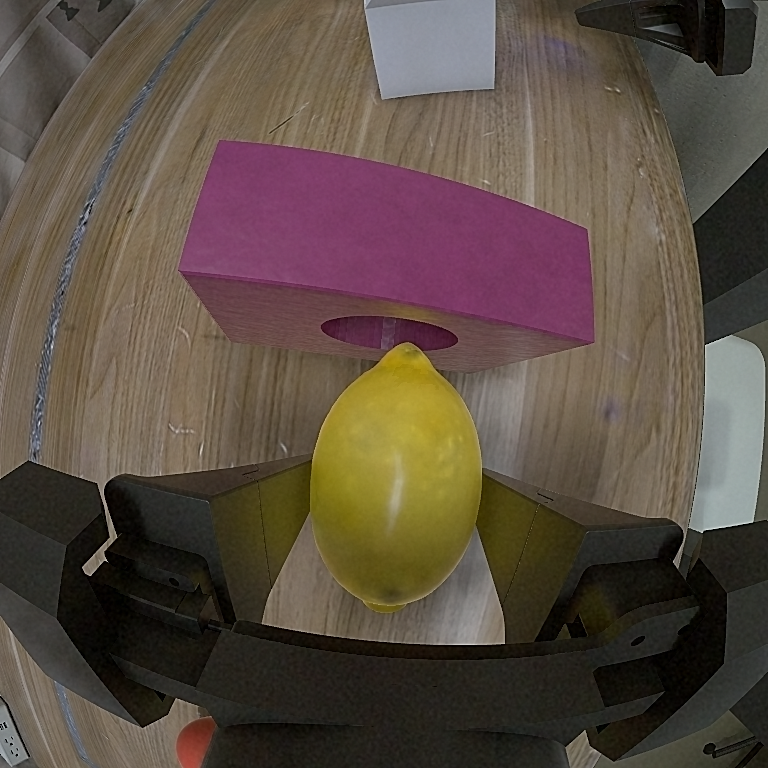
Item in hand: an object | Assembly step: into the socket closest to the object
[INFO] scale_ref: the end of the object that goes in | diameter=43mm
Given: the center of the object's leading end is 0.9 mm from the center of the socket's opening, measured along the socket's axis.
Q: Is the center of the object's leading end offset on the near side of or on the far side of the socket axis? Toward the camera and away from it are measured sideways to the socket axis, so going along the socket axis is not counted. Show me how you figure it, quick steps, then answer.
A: Leading end at (407, 342), socket at (389, 336)
Gap along the axis ≈ 0.9 mm
Pushed straight in, it lands at (407, 339)
Its miss has a component of 1.8 px to the far side
Scale that way ≈ 0.71 px/mm
Offset = 1.8 / 0.71 = 2.5 mm
Answer: Far side

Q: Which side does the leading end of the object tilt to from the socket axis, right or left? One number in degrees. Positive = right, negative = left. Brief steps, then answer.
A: Leading end at (407, 342)
50 mm back along its center line: (395, 490)
If it were straight, that would be at (393, 495)
The difference has a component of 2.3 px right
At about 3.02 px/mm, that's 2.3 / 3.02 = 0.8 mm
Its rear end leans asin(0.8 / 50) = 1° that way, so its leading end points left
Answer: -1

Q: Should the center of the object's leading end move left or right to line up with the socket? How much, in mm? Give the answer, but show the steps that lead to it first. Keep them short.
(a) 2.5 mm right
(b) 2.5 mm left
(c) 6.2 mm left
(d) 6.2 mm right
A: Leading end at (407, 342), socket at (389, 336)
Gap along the axis ≈ 0.9 mm
Pushed straight in, it lands at (407, 339)
Its miss has a component of 18.9 px right
Scale that way ≈ 3.07 px/mm
Offset = 18.9 / 3.07 = 6.2 mm
Answer: c

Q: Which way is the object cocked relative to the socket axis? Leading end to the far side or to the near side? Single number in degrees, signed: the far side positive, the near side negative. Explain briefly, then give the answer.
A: Leading end at (407, 342)
50 mm back along its center line: (395, 490)
If it were straight, that would be at (393, 495)
The difference has a component of 3.9 px to the far side
At about 0.5 px/mm, that's 3.9 / 0.5 = 7.8 mm
Its rear end leans asin(7.8 / 50) = 9° that way, so its leading end points to the near side
Answer: -9

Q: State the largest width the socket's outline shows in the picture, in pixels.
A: 138

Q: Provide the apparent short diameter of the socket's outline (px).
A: 33

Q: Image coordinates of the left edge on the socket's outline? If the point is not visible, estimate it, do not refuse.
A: (321, 330)

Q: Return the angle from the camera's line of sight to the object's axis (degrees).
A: 86

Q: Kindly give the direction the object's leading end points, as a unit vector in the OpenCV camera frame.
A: [0.08, -1.00, -0.04]

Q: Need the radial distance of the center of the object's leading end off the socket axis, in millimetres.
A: 6.7
